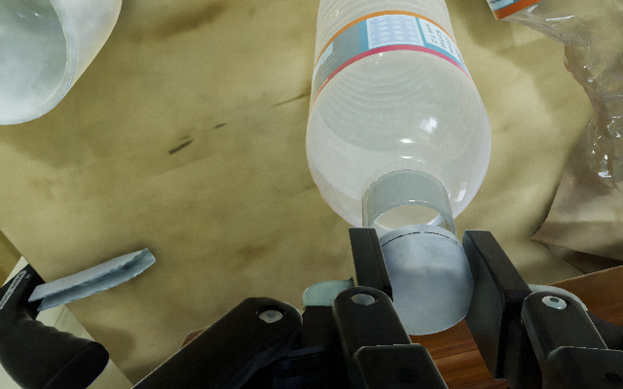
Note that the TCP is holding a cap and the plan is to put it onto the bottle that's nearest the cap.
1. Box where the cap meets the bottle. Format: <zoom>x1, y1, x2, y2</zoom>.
<zoom>350, 180, 540, 370</zoom>
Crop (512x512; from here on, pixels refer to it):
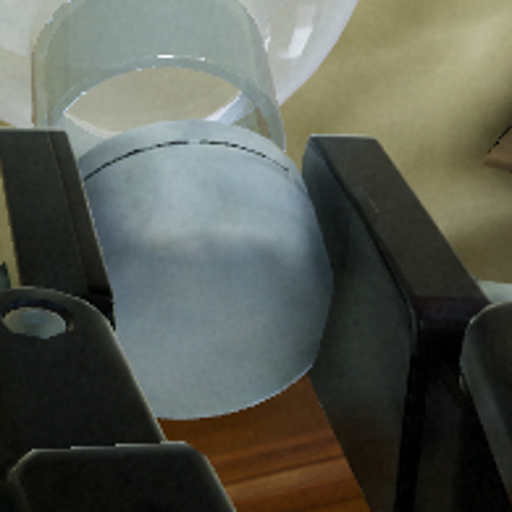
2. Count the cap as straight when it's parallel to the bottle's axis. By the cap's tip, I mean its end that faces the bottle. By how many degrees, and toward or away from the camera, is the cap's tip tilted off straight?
1.7 degrees, toward the camera.
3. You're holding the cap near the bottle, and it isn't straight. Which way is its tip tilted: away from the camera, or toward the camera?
toward
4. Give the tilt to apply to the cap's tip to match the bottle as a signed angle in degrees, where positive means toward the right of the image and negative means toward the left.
+3.8°
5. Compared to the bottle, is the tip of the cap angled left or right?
Left.
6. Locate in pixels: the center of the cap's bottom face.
(173, 220)
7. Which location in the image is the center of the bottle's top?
(159, 156)
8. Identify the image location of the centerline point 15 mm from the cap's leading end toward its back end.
(199, 328)
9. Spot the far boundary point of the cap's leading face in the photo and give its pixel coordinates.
(185, 314)
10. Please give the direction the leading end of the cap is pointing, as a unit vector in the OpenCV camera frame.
[-0.03, -0.58, 0.81]
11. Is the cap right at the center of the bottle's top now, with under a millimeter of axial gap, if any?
No
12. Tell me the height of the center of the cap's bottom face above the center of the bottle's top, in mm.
10 mm
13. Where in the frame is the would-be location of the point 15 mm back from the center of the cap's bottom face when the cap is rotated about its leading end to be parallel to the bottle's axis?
(187, 326)
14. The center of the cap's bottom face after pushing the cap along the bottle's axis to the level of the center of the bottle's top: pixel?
(164, 156)
